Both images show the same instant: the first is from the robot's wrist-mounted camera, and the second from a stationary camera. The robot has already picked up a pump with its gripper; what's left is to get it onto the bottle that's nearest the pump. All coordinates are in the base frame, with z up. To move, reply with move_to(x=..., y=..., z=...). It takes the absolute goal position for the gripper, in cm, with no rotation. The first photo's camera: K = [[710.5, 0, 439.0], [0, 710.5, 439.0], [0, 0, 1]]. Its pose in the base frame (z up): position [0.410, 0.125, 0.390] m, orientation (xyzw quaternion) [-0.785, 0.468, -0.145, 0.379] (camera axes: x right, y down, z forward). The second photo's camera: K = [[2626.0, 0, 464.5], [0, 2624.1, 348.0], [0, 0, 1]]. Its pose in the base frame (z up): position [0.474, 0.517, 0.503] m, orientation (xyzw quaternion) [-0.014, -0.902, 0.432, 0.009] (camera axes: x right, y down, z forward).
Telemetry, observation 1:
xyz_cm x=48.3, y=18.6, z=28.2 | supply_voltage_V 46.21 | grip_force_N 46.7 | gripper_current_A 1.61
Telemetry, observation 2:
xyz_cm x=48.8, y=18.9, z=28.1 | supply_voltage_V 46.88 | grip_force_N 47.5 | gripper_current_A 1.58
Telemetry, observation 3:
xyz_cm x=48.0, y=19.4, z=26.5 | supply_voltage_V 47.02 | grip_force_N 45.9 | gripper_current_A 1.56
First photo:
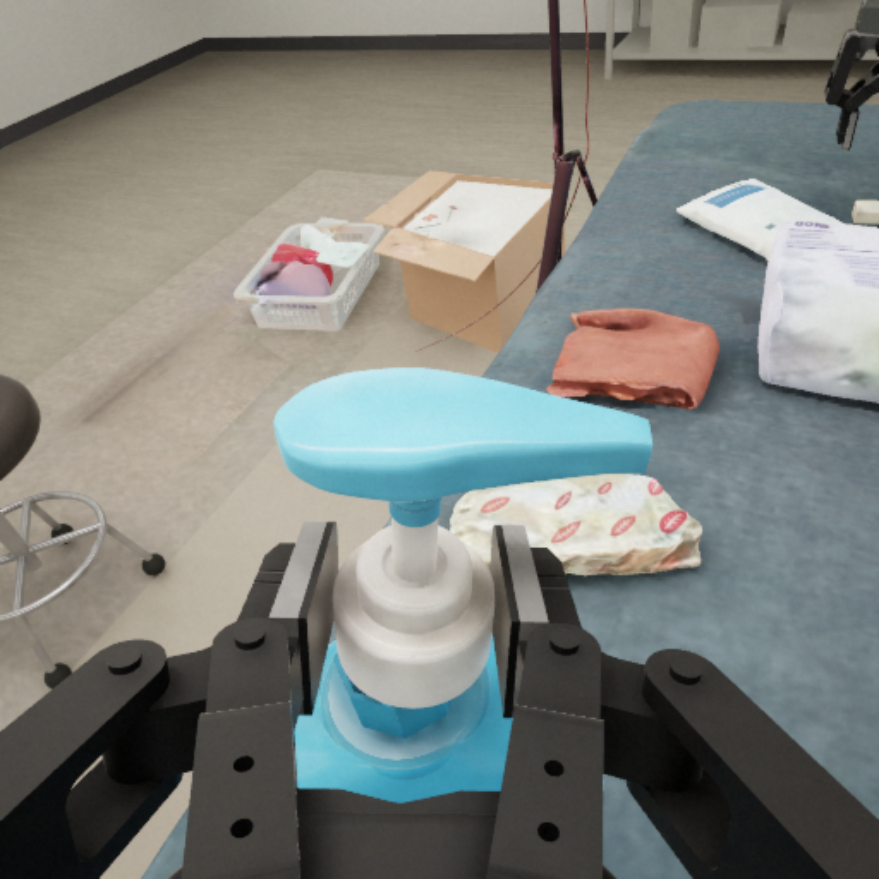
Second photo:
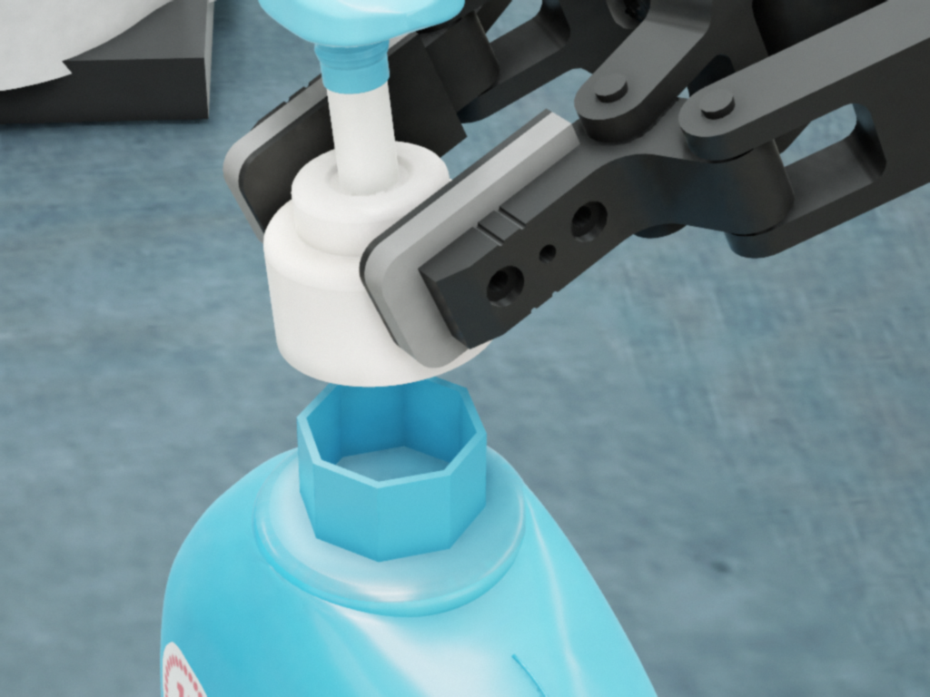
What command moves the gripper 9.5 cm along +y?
move_to(x=48.0, y=28.9, z=26.5)
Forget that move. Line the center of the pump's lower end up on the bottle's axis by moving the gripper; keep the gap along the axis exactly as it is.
move_to(x=48.0, y=20.3, z=26.5)
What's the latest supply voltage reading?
47.02 V
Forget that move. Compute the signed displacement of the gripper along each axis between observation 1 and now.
x=-0.3, y=0.8, z=-1.7
